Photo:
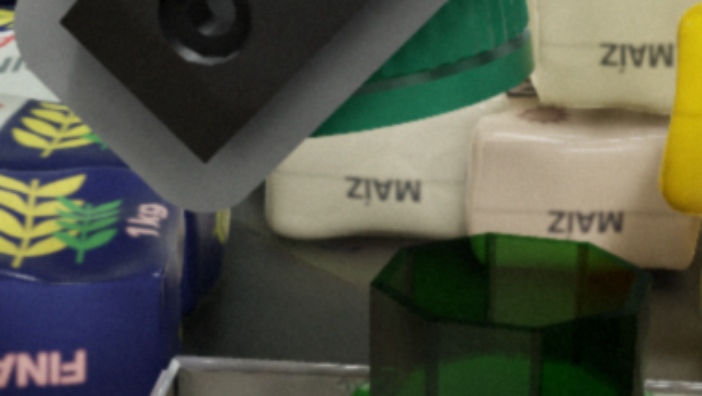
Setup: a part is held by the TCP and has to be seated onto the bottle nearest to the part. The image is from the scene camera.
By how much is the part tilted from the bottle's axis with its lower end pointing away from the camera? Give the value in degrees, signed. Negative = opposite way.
-1

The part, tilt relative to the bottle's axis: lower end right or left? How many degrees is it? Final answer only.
9° right
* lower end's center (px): (355, 90)
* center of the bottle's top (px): (513, 278)
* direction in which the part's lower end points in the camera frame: [0.14, 0.93, 0.35]
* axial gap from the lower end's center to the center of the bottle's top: 17.2 mm
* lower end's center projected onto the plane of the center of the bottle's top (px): (356, 275)
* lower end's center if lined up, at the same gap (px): (519, 93)
